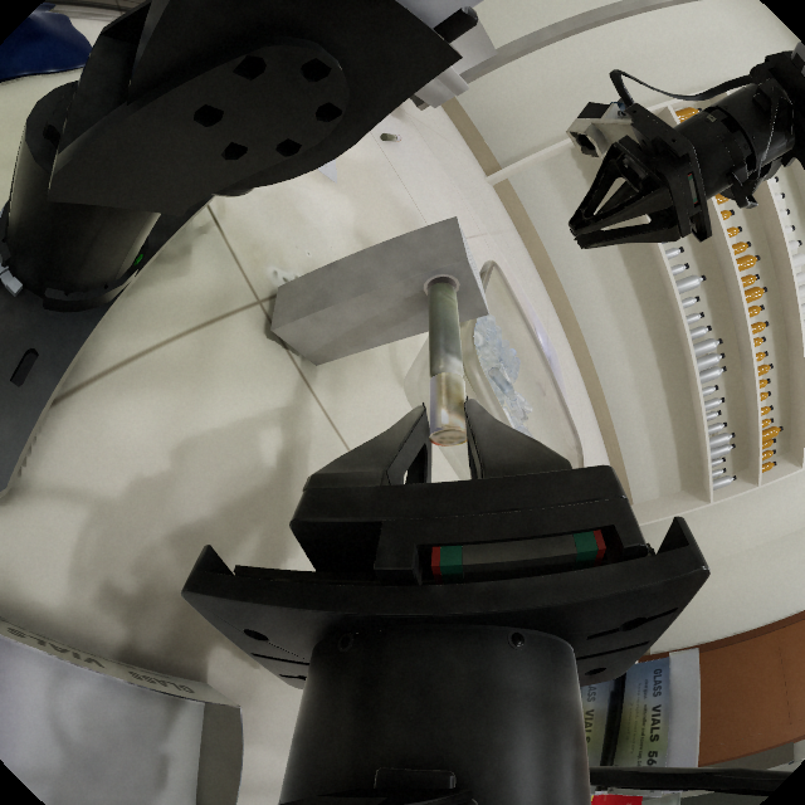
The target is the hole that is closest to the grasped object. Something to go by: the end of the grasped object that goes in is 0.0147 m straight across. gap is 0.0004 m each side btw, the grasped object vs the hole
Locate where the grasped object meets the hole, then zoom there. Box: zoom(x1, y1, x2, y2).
zoom(370, 220, 530, 380)
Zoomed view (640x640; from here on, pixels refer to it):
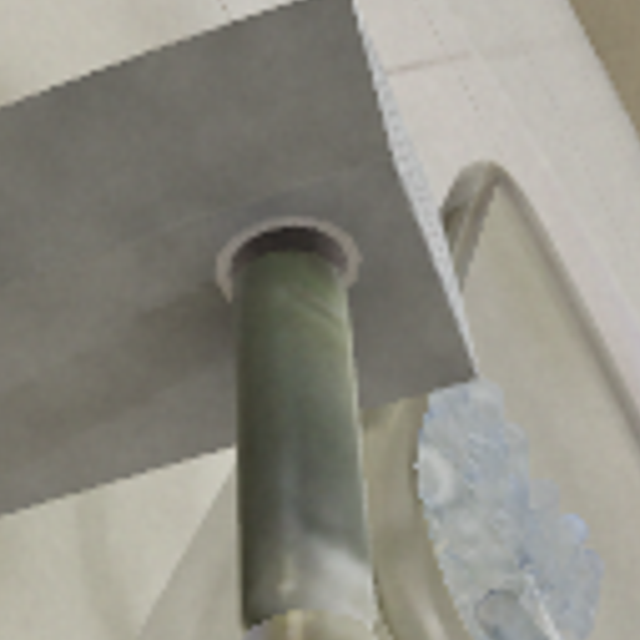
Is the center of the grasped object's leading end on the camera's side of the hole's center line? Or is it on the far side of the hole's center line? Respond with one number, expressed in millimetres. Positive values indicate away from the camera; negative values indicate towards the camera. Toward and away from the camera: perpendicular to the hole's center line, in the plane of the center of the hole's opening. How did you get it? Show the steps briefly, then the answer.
Leading end at (288, 287), hole at (287, 267)
Gap along the axis ≈ 1.3 mm
Pushed straight in, it lands at (287, 279)
Its miss has a component of 12.0 px away from the camera
Scale that way ≈ 5.2 px/mm
Offset = 12.0 / 5.2 = 2.3 mm
Final answer: 2.3
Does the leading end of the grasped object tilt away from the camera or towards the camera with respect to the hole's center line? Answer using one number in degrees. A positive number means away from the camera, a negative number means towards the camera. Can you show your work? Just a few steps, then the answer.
Leading end at (288, 287)
50 mm back along its center line: (306, 604)
If it were straight, that would be at (339, 625)
The difference has a component of 22.8 px towards the camera
At about 4.49 px/mm, that's 22.8 / 4.49 = 5.1 mm
Its back end leans asin(5.1 / 50) = 6° that way, so its leading end points away from the camera
Final answer: 6
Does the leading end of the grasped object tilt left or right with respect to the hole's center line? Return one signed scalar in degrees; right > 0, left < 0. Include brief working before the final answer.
Leading end at (288, 287)
50 mm back along its center line: (306, 604)
If it were straight, that would be at (339, 625)
The difference has a component of 29.3 px left
At about 9.19 px/mm, that's 29.3 / 9.19 = 3.2 mm
Its back end leans asin(3.2 / 50) = 4° that way, so its leading end points right
Final answer: 4
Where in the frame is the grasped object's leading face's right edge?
(345, 281)
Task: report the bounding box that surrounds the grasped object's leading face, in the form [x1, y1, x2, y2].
[232, 245, 344, 327]
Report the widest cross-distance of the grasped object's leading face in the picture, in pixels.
112 px
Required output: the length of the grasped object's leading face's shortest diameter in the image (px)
82 px
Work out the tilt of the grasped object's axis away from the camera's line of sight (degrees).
42°
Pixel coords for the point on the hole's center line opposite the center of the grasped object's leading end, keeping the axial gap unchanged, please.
(289, 275)
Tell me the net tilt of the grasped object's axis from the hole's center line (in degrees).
7°
